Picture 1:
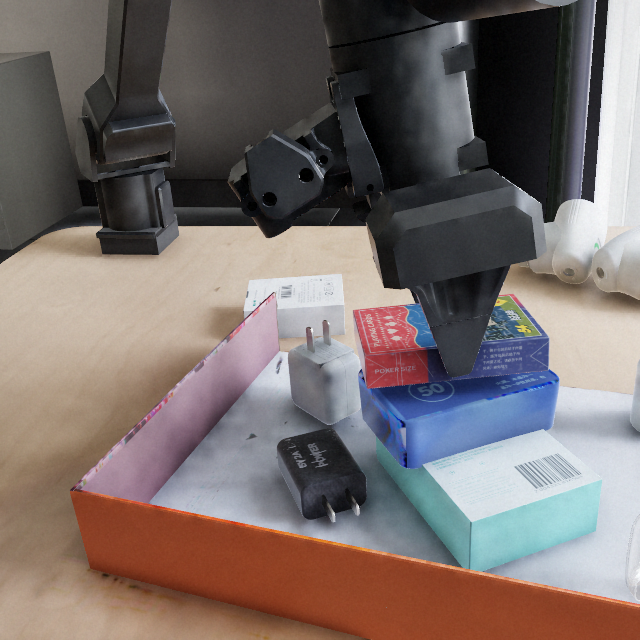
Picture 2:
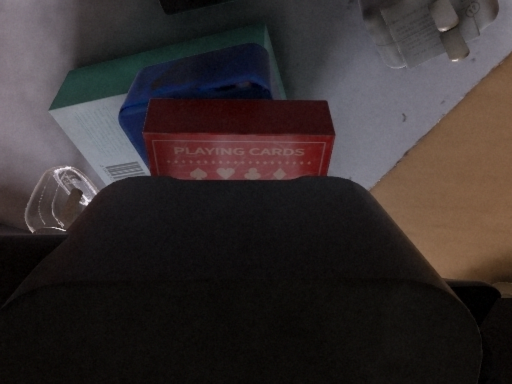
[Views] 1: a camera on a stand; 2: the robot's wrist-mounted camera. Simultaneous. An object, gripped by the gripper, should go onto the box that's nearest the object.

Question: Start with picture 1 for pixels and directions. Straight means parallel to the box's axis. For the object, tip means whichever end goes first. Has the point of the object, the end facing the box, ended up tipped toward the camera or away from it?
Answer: Toward the camera

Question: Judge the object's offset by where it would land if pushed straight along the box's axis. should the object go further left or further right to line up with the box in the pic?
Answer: further right

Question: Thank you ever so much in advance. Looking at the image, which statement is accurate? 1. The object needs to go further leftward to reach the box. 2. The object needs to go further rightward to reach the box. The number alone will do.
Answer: 2

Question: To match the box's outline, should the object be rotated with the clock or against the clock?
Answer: against

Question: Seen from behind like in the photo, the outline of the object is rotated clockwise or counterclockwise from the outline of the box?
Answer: clockwise

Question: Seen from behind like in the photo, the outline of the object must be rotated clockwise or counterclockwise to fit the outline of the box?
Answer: counterclockwise

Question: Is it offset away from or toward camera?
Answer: Away

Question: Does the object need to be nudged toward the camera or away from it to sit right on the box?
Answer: Toward it

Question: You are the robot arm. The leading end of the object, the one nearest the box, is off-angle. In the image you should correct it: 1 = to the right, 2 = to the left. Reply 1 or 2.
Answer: 2
